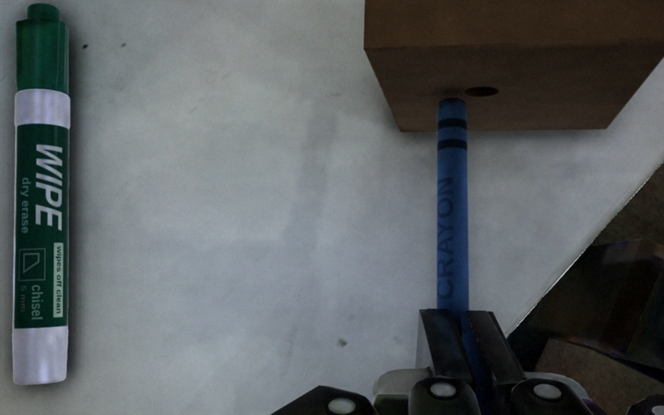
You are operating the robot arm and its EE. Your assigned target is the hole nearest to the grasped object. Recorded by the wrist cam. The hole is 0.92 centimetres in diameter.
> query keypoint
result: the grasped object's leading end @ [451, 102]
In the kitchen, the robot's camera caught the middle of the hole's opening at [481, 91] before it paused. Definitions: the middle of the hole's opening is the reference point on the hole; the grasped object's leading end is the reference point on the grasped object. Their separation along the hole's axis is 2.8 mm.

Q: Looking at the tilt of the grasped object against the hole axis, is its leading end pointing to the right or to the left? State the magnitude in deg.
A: Left, 1 degree
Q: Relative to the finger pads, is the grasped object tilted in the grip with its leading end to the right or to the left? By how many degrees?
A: Right, 1 degree
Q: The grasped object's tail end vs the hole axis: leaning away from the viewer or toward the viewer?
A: Toward
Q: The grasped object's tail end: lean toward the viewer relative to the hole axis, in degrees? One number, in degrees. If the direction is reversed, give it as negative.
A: 10
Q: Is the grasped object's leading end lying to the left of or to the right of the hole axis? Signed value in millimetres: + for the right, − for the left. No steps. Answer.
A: -7.7
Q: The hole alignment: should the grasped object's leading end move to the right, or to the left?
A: Right
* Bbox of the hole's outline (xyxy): [463, 86, 498, 96]
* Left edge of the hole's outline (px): [463, 92]
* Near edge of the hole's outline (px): [481, 86]
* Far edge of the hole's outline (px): [480, 96]
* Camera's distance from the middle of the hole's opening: 19.3 cm
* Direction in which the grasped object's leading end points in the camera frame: [0.04, -0.96, 0.29]
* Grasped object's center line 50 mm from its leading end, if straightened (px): [449, 290]
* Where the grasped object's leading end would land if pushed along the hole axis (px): [451, 92]
